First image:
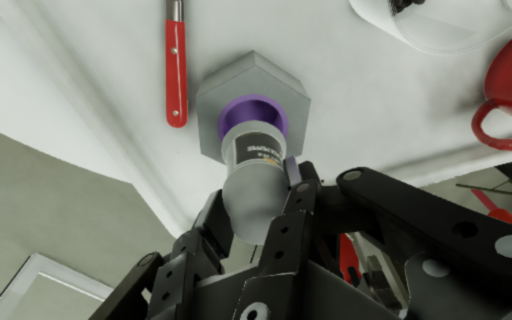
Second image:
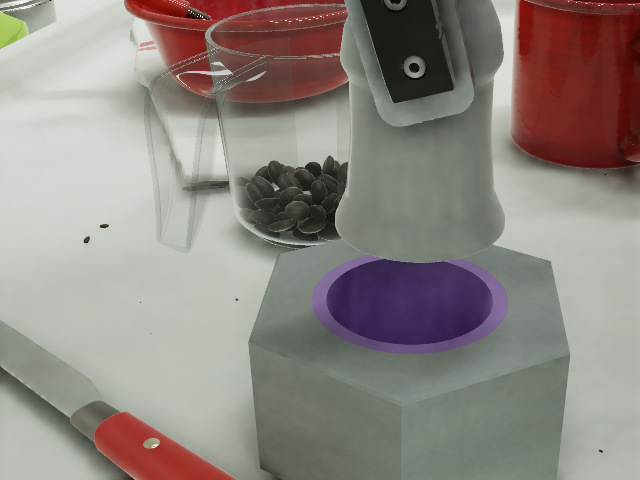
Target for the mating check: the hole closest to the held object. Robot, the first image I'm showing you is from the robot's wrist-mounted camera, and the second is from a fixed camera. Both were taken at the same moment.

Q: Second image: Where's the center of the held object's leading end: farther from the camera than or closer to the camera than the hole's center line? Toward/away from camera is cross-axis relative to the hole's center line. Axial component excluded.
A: closer
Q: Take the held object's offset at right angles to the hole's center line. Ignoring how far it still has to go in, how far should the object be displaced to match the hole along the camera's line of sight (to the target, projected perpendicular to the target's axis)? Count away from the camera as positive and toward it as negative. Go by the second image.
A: +1.8 mm
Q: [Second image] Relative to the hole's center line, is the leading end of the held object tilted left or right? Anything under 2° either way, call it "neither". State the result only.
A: neither
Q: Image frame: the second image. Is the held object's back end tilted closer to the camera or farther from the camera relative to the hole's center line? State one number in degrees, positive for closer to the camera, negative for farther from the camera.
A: 0
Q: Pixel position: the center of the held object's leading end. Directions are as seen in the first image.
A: (253, 149)
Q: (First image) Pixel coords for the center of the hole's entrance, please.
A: (253, 128)
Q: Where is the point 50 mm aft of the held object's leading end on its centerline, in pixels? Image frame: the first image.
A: (258, 198)
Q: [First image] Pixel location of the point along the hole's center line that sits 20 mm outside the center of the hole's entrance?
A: (254, 142)
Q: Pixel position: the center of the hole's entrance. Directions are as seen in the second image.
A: (408, 297)
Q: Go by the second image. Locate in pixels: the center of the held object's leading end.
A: (419, 223)
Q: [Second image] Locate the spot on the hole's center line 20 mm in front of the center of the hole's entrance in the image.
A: (409, 233)
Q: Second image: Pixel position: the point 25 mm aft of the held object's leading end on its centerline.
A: (420, 134)
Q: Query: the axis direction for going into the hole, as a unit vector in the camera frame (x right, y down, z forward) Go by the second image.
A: [0.04, 0.88, 0.47]
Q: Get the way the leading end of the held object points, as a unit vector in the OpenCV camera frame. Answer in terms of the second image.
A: [0.04, 0.89, 0.46]
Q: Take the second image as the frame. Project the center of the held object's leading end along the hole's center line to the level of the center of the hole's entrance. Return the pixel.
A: (418, 300)
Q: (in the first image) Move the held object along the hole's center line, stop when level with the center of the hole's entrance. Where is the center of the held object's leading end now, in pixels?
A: (252, 132)
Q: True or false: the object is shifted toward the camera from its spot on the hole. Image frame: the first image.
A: False
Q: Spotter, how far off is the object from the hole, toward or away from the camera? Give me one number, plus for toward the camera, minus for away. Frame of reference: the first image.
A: -3.1 mm
